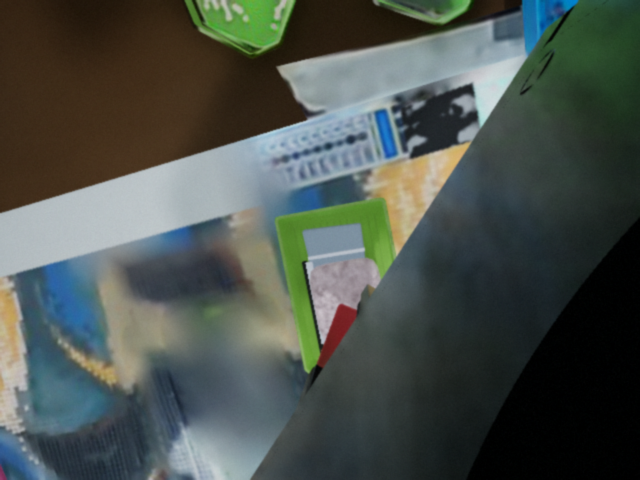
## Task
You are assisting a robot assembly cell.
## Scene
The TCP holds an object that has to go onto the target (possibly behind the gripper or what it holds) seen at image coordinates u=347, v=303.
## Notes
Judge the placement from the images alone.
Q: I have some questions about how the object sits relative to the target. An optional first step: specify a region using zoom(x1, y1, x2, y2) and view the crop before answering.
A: zoom(270, 230, 490, 450)
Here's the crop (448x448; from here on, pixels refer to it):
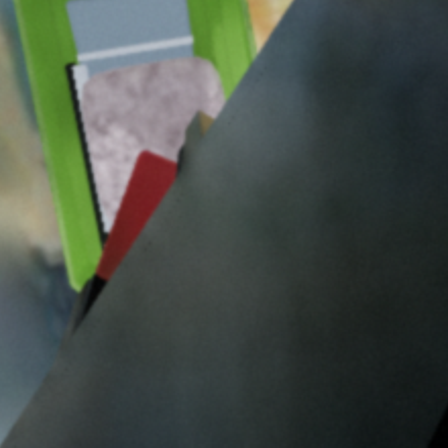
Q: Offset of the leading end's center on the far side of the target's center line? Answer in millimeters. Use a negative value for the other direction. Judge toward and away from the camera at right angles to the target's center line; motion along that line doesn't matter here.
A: -3.2
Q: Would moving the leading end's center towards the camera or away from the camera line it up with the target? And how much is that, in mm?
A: 3.2 mm away
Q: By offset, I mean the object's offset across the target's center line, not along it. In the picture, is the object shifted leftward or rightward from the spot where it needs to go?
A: It's shifted rightward.
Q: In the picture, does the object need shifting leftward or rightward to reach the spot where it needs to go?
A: It needs shifting leftward.
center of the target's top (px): (158, 149)
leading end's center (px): (187, 239)
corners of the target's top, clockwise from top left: (79, 85), (211, 65), (237, 213), (108, 229)
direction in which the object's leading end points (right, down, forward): [0.14, -0.15, 0.98]
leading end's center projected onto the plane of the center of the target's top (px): (198, 142)
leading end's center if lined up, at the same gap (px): (134, 248)
